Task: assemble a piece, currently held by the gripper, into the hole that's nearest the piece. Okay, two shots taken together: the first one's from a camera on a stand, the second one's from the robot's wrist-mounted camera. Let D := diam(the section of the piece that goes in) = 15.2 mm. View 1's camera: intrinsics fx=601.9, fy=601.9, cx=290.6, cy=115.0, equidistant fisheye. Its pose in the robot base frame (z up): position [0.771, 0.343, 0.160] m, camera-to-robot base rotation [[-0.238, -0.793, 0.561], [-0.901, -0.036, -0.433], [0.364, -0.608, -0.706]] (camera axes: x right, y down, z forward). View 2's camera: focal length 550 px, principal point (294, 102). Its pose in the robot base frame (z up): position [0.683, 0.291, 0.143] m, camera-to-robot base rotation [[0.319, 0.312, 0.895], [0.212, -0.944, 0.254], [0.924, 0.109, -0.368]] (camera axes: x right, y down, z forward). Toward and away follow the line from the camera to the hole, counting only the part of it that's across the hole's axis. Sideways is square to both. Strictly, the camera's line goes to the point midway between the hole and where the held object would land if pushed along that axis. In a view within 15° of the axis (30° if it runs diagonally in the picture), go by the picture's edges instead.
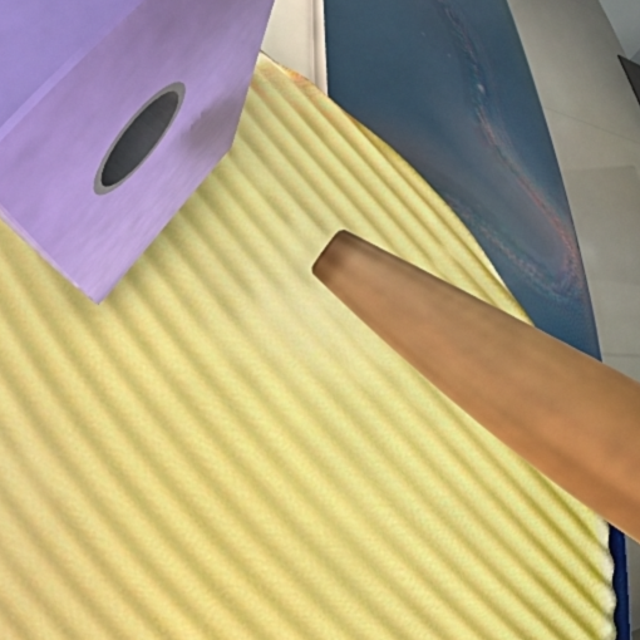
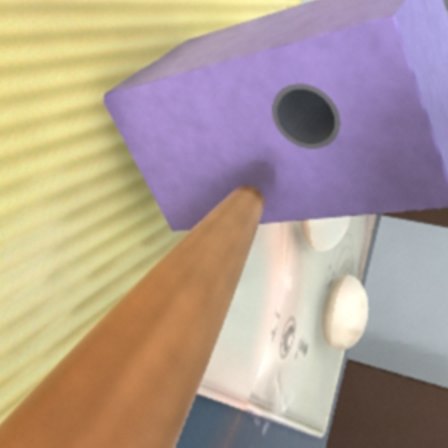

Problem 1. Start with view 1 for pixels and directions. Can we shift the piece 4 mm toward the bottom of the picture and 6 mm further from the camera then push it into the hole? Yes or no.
No. That move goes the wrong way. Tilt the piece's tail end 8° further from the camera, pivoting on its leading end. Move the piece 4 mm toward the bottom of the picture and 6 mm nearer to the camera. Then guide it straight in.
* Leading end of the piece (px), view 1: (325, 249)
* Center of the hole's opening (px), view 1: (140, 139)
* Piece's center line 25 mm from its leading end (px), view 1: (463, 345)
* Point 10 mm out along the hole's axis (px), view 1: (195, 183)
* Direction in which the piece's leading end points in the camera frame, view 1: [-0.80, -0.56, 0.22]
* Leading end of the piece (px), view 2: (249, 198)
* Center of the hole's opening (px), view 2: (305, 117)
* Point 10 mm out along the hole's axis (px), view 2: (291, 135)
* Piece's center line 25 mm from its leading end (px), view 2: (204, 267)
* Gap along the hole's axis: 30 mm
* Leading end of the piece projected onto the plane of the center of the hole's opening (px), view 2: (297, 136)
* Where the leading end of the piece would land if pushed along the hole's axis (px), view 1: (164, 126)
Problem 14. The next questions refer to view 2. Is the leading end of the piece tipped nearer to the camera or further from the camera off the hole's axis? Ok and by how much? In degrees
7° further
